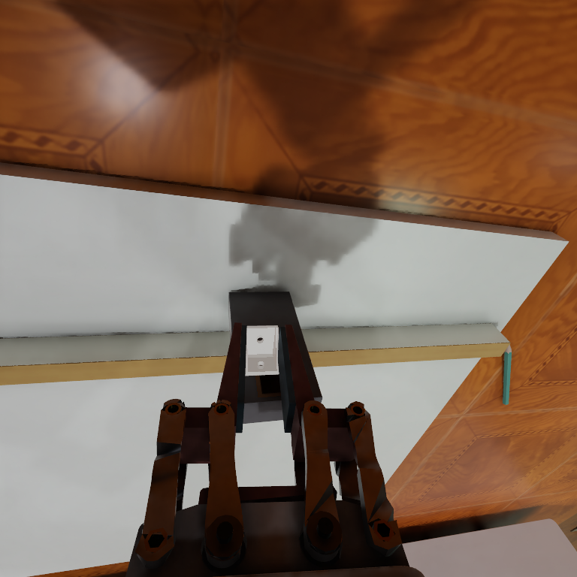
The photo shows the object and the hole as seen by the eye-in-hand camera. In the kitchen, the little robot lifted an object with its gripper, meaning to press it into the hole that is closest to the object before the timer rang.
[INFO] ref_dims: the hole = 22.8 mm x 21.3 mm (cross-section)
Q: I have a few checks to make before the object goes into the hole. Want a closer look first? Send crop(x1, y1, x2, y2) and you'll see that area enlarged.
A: crop(210, 290, 330, 410)
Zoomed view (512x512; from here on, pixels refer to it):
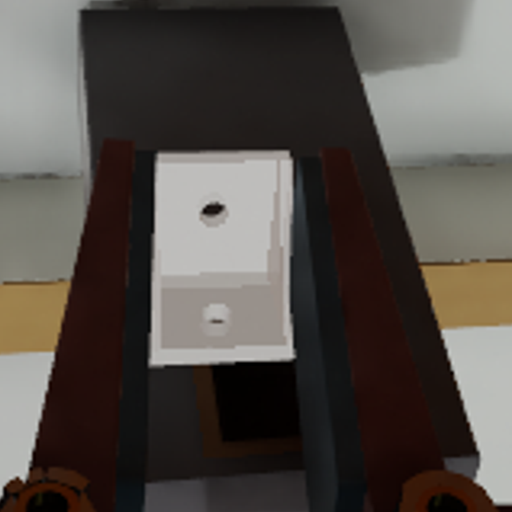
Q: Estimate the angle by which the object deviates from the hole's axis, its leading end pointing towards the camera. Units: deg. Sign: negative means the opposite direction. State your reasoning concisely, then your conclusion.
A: Leading end at (213, 317)
20 mm back along its center line: (224, 201)
If it were straight, that would be at (225, 219)
The difference has a component of 19.0 px away from the camera
At about 5.17 px/mm, that's 19.0 / 5.17 = 3.7 mm
Its back end leans asin(3.7 / 20) = 11° that way, so its leading end points towards the camera
=> 11
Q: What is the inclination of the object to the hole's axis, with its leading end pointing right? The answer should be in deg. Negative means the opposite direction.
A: 2
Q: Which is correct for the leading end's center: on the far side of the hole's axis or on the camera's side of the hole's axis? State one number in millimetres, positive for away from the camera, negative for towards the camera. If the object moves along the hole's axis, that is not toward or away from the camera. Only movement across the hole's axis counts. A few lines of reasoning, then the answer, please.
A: Leading end at (213, 317), hole at (290, 375)
Gap along the axis ≈ 7.7 mm
Pushed straight in, it lands at (209, 352)
Its miss has a component of 10.9 px away from the camera
Scale that way ≈ 5.41 px/mm
Offset = 10.9 / 5.41 = 2.0 mm
=> 2.0
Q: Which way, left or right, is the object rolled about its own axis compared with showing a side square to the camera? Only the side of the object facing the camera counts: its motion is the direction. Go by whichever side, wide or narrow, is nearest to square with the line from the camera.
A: right
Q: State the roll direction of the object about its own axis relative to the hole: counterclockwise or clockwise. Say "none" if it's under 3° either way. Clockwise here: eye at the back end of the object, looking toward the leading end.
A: none
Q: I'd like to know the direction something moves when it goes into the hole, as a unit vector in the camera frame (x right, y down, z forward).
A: [-0.13, 0.81, 0.58]
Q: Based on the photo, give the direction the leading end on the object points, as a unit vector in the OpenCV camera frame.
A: [-0.11, 0.90, 0.42]
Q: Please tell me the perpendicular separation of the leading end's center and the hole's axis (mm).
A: 12.4 mm
